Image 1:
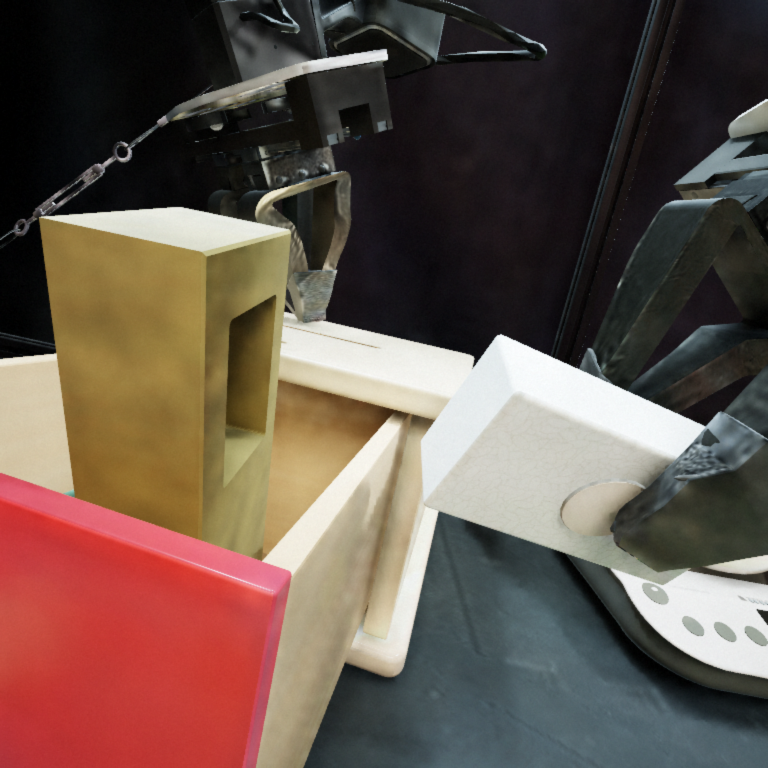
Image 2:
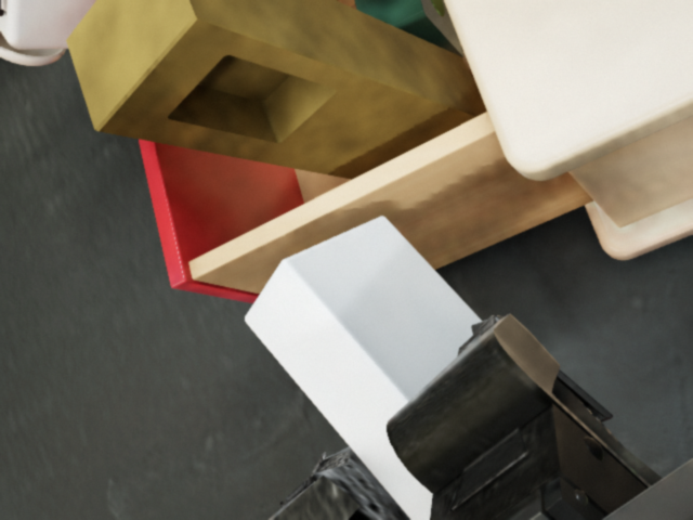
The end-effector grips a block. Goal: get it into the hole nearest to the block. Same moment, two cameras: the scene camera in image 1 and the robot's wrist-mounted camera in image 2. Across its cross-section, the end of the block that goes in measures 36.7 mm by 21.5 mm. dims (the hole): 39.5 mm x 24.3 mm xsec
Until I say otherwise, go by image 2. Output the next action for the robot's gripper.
Swing the block's tail end 19° left and 5° towards the camera, pivoting on its leading end. Roll it 11° clockwise, as seen from its tail end. Shift the block 1.5 mm right and 3.4 mm away from the camera. Then push it straight in.
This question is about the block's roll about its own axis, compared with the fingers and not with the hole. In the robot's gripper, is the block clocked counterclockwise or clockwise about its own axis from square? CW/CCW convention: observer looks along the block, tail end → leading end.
counterclockwise
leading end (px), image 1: [459, 420]
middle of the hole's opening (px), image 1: [250, 389]
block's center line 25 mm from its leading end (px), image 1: [552, 457]
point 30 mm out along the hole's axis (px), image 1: [378, 418]
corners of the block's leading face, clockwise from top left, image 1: [497, 331], [517, 392], [421, 507], [418, 440]
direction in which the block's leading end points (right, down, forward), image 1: [-0.91, -0.36, -0.23]
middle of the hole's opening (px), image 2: [256, 103]
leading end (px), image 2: [315, 264]
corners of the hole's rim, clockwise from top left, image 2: [226, 54], [339, 89], [280, 143], [165, 118]
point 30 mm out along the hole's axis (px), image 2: [297, 203]
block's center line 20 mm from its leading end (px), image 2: [373, 329]
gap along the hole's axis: 47.5 mm
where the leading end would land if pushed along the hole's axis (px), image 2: [247, 98]
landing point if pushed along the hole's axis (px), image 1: [253, 373]
